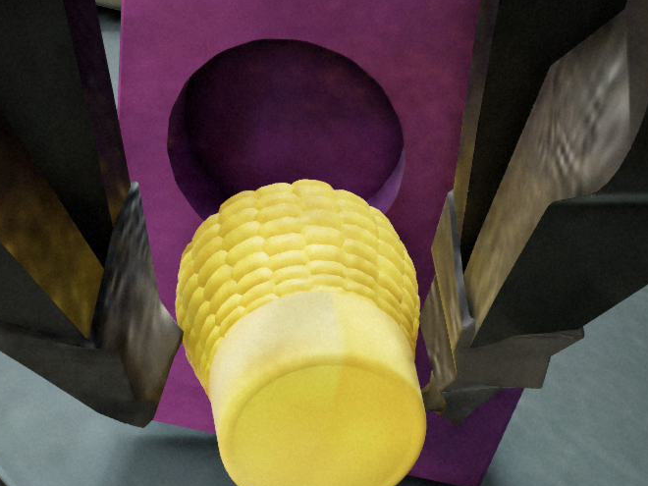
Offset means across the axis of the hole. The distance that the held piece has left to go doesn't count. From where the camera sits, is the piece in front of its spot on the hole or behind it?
behind

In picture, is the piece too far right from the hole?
Yes

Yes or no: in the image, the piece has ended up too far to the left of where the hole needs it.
No

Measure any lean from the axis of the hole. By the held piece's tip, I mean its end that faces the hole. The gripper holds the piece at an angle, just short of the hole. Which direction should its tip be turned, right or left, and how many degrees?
Right, 11 degrees

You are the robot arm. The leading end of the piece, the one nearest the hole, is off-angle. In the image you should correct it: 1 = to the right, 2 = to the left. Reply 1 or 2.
1

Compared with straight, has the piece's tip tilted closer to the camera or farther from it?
Farther from the camera.

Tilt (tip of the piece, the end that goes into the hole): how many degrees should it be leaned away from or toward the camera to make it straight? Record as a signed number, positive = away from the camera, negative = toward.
-9°

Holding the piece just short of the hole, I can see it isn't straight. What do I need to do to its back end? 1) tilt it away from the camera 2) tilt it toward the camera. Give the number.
1
